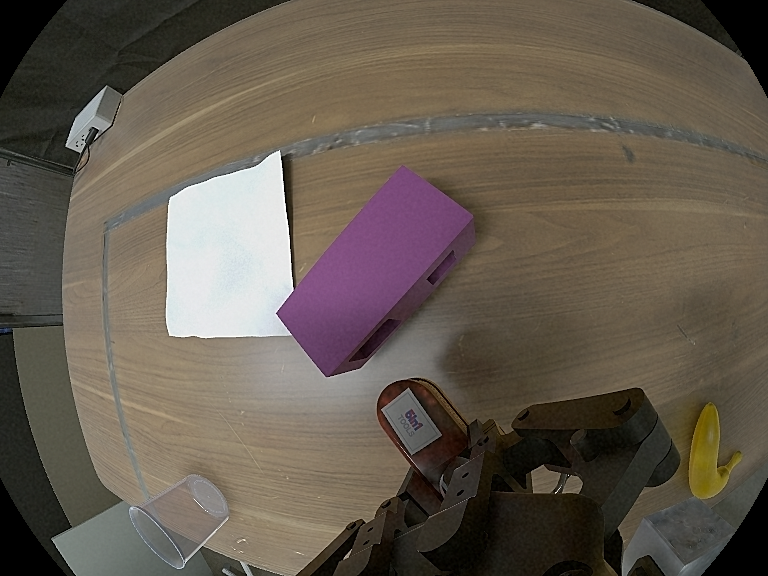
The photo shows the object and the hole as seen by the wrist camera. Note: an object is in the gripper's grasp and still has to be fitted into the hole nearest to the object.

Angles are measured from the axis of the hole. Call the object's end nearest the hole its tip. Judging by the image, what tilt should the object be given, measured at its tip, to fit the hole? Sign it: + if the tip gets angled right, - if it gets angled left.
-5°
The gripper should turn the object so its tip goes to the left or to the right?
So the tip goes to the left.
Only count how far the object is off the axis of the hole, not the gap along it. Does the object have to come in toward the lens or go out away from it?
out
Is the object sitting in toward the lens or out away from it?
in
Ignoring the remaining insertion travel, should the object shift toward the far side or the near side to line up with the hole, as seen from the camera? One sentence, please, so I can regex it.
It should shift toward the far side.
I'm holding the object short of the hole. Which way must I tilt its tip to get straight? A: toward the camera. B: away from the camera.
A
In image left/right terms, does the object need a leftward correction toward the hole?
No
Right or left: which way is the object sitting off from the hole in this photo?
left
